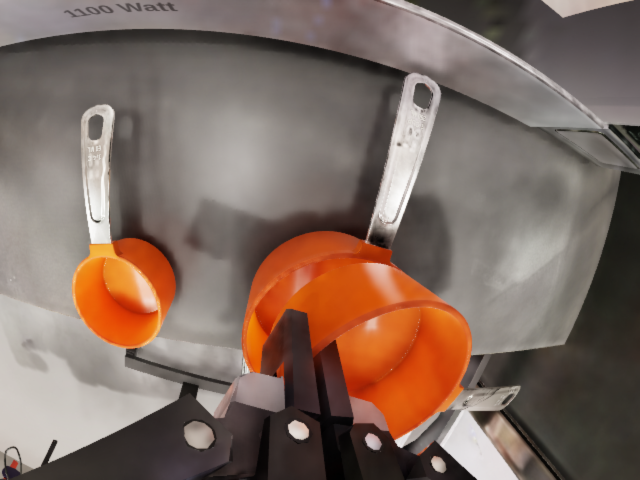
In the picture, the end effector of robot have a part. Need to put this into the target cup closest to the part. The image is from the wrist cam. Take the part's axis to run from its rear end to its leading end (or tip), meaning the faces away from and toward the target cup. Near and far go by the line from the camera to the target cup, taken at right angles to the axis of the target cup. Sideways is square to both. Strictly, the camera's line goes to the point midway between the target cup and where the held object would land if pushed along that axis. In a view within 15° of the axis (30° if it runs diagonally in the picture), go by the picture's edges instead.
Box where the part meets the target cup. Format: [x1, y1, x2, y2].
[160, 130, 490, 460]
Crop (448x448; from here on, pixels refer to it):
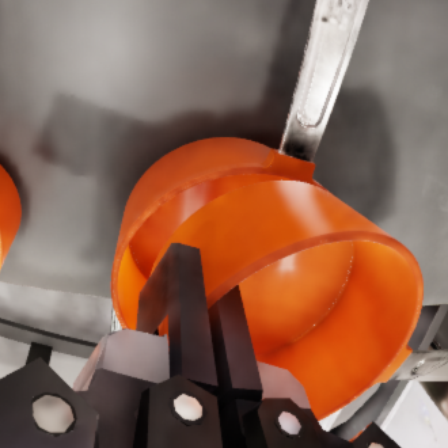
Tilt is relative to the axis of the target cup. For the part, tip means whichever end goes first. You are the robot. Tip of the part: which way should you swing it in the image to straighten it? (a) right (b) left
a
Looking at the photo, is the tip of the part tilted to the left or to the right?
To the left.
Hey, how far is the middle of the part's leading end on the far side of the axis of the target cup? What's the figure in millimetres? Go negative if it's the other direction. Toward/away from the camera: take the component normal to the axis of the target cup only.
-8
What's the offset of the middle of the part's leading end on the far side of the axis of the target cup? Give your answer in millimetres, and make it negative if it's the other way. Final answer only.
-8
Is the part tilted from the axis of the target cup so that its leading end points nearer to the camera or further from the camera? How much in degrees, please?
5 degrees nearer
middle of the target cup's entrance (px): [242, 290]
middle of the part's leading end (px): [259, 281]
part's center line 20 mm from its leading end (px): [285, 323]
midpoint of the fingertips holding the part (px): [182, 282]
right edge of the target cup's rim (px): [353, 241]
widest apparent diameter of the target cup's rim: 243 px
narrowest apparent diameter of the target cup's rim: 192 px
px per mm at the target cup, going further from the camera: 2.3
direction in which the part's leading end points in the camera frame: [-0.27, -0.32, 0.91]
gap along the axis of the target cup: 9 mm
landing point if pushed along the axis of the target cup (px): [252, 266]
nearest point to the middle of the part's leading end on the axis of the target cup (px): [248, 306]
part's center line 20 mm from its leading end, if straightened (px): [277, 321]
